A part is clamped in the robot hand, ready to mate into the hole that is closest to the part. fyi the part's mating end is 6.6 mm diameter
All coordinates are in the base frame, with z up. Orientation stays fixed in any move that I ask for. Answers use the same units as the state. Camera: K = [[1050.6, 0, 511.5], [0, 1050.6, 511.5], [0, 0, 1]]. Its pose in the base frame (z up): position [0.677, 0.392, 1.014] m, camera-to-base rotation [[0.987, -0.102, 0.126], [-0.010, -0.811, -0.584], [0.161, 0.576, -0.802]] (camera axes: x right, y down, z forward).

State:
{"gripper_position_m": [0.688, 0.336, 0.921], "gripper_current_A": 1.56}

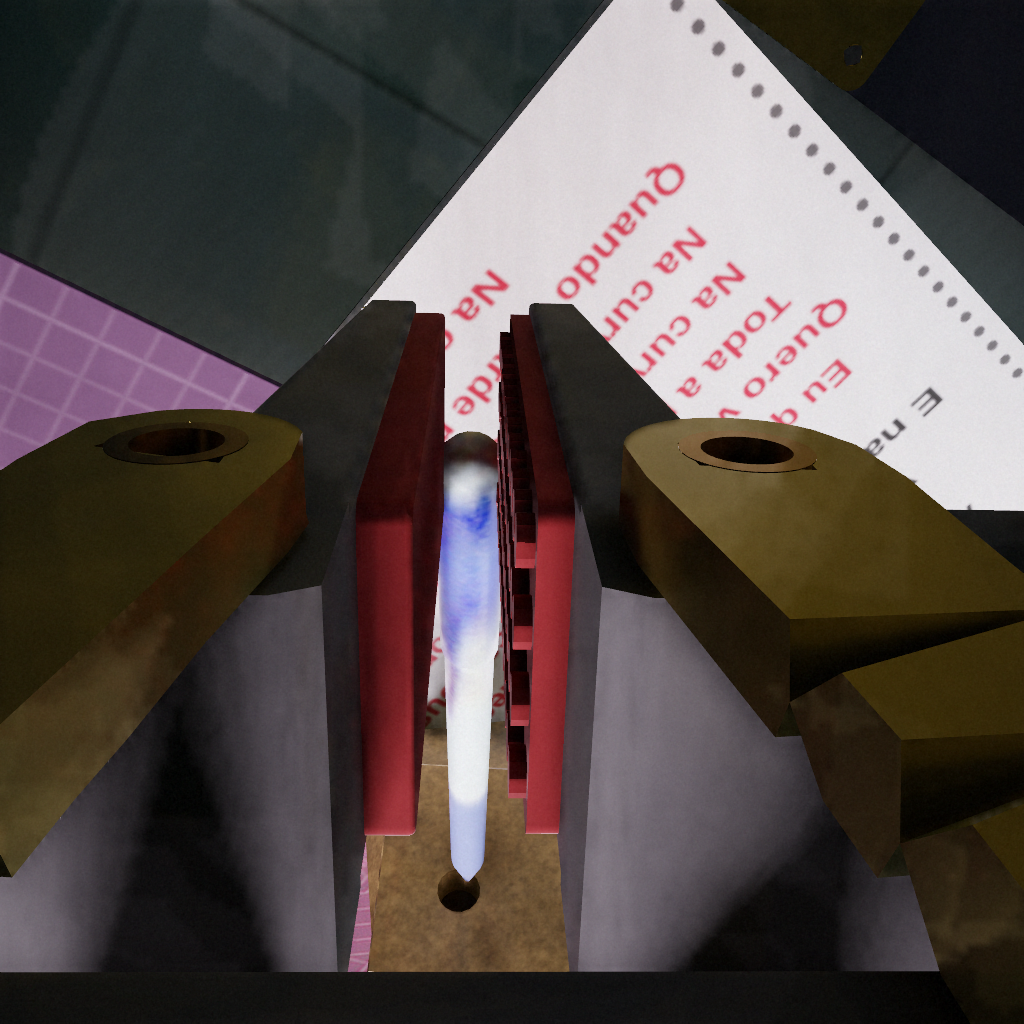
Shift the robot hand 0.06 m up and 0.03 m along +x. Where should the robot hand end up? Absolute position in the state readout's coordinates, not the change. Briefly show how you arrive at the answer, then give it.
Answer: Now at [0.688, 0.336, 0.921]
Move by [0.030, 0.000, 0.060]
x: 0.688 + 0.030 = 0.718
y: 0.336 + 0.000 = 0.336
z: 0.921 + 0.060 = 0.981
Answer: [0.718, 0.336, 0.981]
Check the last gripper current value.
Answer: 1.56 A
